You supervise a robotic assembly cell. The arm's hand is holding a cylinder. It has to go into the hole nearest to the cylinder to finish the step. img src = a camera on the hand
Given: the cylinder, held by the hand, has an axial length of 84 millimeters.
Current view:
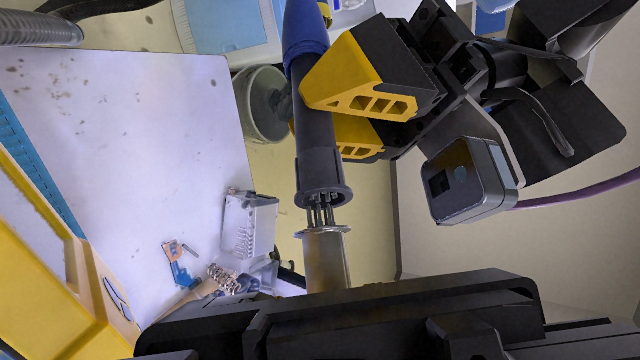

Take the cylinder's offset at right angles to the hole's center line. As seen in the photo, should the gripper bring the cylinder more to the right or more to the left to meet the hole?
It should bring it more to the right.
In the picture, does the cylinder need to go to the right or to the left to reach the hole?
It needs to go to the right.
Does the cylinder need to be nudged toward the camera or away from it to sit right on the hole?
Toward it
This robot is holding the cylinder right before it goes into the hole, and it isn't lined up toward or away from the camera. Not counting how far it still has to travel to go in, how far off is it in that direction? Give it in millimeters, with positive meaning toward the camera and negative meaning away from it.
-3.6 mm
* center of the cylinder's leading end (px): (319, 206)
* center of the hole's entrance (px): (323, 200)
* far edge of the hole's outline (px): (324, 207)
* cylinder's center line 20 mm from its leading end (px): (323, 246)
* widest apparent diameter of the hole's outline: 42 px
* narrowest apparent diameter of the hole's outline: 15 px
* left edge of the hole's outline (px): (302, 202)
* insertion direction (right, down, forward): [-0.10, -0.90, 0.43]
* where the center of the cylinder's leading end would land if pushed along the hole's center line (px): (318, 203)
